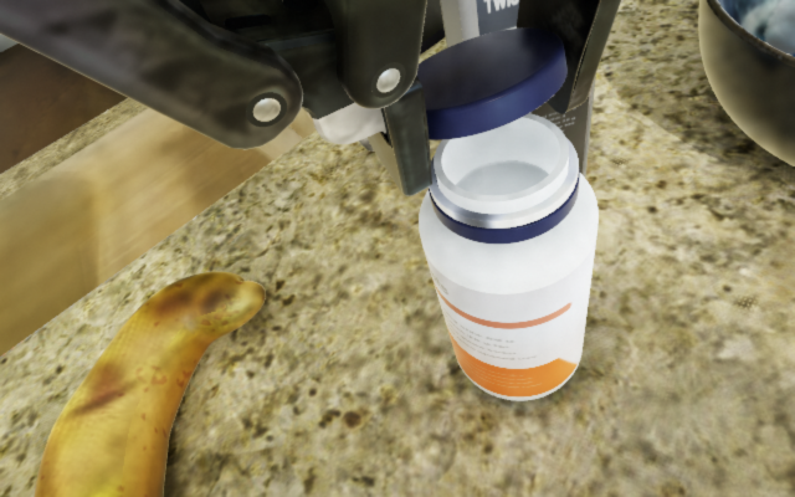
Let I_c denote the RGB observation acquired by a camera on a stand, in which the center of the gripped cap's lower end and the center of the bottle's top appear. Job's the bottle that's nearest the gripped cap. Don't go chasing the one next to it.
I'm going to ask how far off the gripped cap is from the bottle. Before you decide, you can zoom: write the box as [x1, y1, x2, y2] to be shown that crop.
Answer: [330, 10, 630, 310]
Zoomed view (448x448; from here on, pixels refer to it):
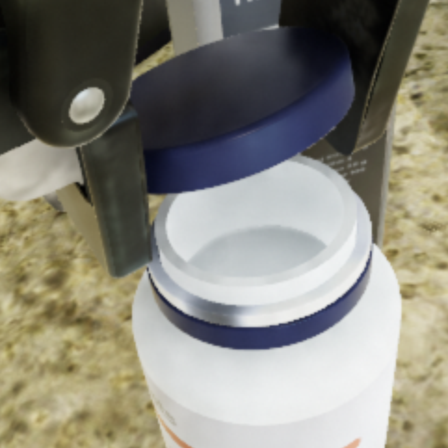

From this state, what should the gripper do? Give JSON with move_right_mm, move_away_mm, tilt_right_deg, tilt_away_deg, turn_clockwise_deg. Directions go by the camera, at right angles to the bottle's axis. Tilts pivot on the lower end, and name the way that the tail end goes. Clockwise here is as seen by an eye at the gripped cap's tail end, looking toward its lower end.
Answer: {"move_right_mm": 3.3, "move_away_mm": -1.5, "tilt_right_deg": 8, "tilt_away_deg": -11, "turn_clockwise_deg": 0}
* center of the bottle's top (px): [252, 214]
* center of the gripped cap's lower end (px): [221, 125]
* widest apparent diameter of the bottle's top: 204 px
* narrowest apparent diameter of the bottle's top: 134 px
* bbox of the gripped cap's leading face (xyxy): [102, 64, 354, 195]
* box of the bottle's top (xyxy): [154, 151, 357, 287]
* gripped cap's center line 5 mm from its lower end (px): [213, 94]
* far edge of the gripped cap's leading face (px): [221, 77]
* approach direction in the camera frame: [0.22, 0.61, 0.76]
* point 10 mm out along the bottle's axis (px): [248, 165]
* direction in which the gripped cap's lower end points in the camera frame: [0.35, 0.73, 0.58]
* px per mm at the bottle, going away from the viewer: 4.0
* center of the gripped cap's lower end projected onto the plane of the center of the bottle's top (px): [231, 211]
